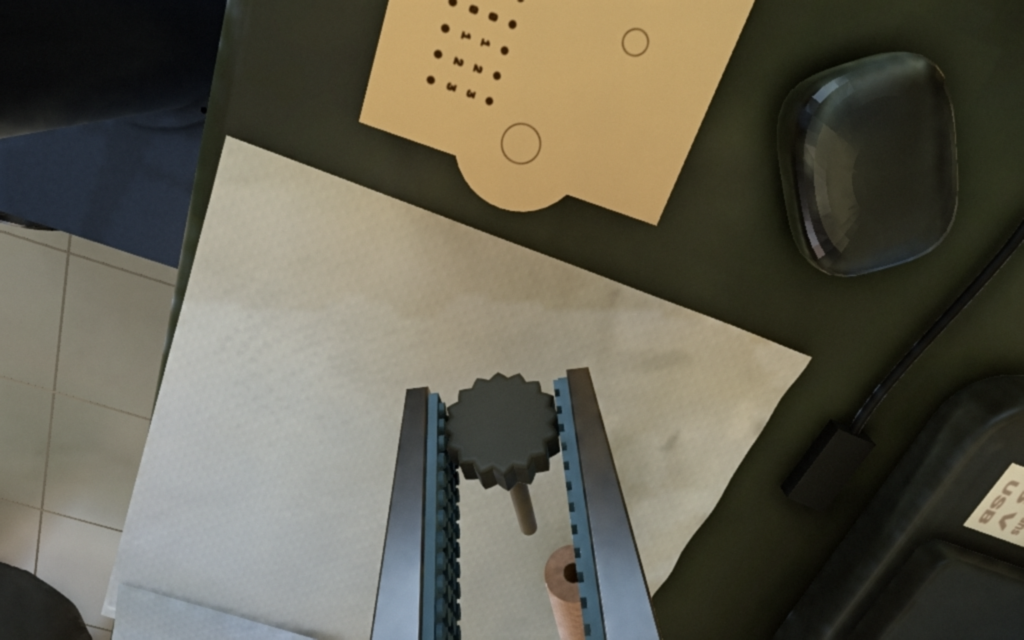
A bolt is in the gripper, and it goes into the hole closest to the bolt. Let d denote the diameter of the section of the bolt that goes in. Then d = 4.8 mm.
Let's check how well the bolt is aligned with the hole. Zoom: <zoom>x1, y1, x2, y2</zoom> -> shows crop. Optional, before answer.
<zoom>460, 440, 600, 580</zoom>
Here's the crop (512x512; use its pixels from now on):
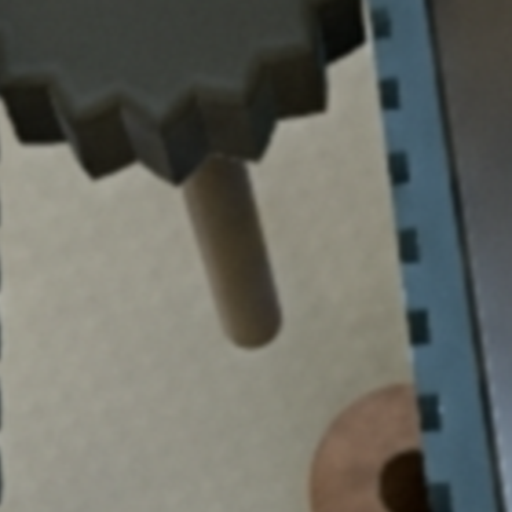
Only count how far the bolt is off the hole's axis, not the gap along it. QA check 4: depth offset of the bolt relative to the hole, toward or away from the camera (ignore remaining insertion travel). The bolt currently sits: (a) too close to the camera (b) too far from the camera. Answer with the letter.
b
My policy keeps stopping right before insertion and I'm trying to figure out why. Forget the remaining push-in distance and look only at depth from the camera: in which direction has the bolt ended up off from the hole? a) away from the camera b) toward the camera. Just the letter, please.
a
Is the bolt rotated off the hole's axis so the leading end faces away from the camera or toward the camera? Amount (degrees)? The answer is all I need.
away, 3°
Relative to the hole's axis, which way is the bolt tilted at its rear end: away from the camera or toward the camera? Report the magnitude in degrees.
toward, 3°
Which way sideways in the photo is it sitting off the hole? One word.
left
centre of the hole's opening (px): (414, 485)
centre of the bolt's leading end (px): (252, 320)
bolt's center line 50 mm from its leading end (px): (169, 8)
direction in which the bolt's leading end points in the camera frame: [0.12, 0.62, 0.78]
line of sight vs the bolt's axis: 22°
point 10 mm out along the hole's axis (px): (406, 439)
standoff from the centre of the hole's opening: 24.4 mm
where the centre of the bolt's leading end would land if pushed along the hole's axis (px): (285, 442)
